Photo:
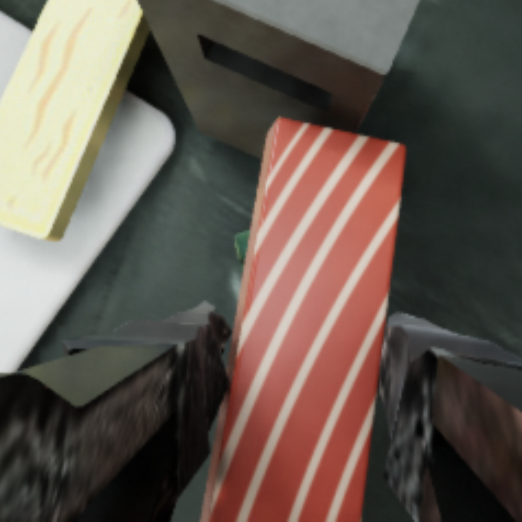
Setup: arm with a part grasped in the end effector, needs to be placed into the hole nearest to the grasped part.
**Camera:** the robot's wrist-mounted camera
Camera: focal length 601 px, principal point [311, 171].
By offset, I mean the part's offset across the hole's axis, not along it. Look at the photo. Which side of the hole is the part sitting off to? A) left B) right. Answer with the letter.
B
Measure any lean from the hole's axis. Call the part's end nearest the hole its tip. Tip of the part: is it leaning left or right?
Left.
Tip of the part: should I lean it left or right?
Right.
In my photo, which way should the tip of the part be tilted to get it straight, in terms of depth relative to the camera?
Toward the camera
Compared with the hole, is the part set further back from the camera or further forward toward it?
Further back
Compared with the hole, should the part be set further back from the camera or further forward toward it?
Further forward
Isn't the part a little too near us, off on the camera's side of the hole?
No
